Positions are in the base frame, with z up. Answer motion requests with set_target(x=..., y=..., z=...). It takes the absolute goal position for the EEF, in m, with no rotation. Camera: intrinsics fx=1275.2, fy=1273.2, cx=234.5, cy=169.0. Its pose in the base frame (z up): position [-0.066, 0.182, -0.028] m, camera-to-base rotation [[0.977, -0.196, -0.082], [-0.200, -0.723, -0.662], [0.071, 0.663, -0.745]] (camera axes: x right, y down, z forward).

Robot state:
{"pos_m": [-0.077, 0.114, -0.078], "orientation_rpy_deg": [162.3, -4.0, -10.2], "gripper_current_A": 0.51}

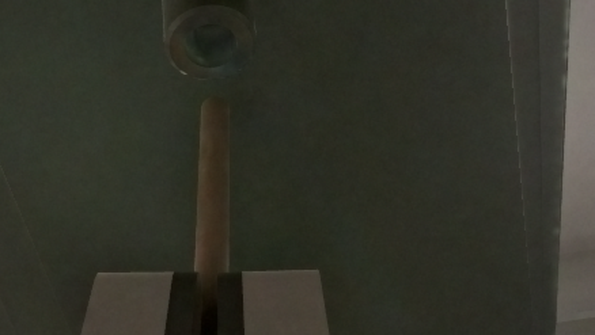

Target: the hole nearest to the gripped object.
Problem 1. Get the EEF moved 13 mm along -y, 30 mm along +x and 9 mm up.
set_target(x=-0.047, y=0.101, z=-0.069)
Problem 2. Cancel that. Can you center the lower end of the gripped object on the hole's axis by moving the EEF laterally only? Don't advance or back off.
set_target(x=-0.076, y=0.119, z=-0.078)
